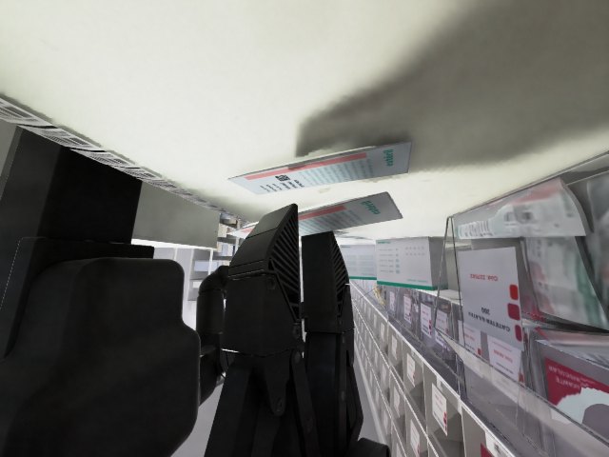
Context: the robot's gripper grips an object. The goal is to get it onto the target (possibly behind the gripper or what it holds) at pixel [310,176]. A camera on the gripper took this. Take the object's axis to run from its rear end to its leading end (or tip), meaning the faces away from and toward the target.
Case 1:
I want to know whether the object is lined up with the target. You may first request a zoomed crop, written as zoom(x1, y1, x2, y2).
zoom(140, 50, 480, 390)
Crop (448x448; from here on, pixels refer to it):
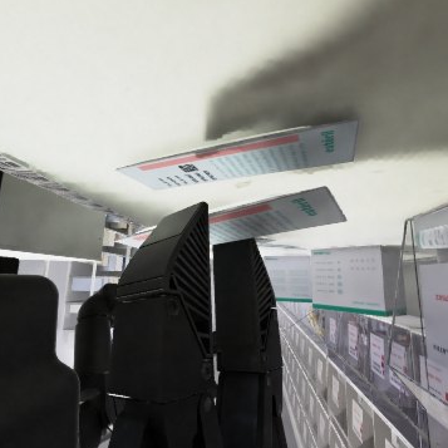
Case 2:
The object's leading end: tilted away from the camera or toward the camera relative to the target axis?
Away
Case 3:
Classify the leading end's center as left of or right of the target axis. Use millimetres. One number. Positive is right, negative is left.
-6.1
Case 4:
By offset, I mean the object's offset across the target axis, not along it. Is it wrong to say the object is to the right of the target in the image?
Yes
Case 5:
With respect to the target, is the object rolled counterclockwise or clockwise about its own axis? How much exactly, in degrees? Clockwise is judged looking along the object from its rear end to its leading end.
11° counterclockwise
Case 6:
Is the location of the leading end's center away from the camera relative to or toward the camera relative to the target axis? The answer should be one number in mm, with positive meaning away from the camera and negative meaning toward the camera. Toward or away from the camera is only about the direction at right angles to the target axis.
5.0
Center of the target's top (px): (225, 165)
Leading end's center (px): (212, 218)
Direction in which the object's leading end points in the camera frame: [0.03, -0.95, 0.32]
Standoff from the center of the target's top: 28.4 mm
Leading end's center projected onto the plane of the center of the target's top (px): (214, 169)
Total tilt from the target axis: 9°
